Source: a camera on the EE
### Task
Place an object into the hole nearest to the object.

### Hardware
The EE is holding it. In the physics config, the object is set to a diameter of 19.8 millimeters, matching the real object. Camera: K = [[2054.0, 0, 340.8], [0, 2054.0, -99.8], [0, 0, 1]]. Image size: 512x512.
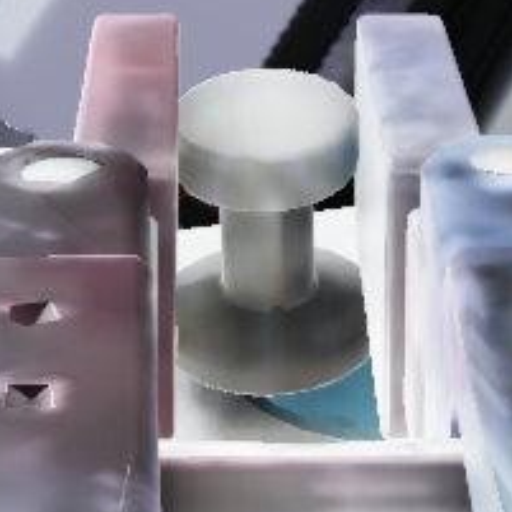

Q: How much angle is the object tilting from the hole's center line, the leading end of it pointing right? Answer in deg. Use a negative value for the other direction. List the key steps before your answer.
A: Leading end at (270, 331)
20 mm back along its center line: (264, 131)
If it were straight, that would be at (312, 133)
The difference has a component of 47.4 px left
At about 11.91 px/mm, that's 47.4 / 11.91 = 4.0 mm
Its rear end leans asin(4.0 / 20) = 12° that way, so its leading end points right
Answer: +12

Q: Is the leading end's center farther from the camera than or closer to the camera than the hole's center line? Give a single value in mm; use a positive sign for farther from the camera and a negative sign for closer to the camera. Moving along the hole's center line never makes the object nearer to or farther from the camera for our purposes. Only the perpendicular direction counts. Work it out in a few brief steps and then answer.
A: Leading end at (270, 331), hole at (339, 355)
Gap along the axis ≈ 4.0 mm
Pushed straight in, it lands at (262, 368)
Its miss has a component of 29.5 px closer to the camera
Scale that way ≈ 6.53 px/mm
Offset = 29.5 / 6.53 = 4.5 mm
Answer: -4.5

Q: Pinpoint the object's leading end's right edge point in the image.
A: (384, 337)

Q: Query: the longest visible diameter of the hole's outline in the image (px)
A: 228

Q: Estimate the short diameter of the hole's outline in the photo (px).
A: 131

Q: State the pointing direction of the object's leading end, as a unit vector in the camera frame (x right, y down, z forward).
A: [0.01, 0.92, 0.39]

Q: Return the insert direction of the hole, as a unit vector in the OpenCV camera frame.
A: [-0.19, 0.91, 0.38]

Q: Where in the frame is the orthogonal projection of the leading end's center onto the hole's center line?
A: (347, 318)
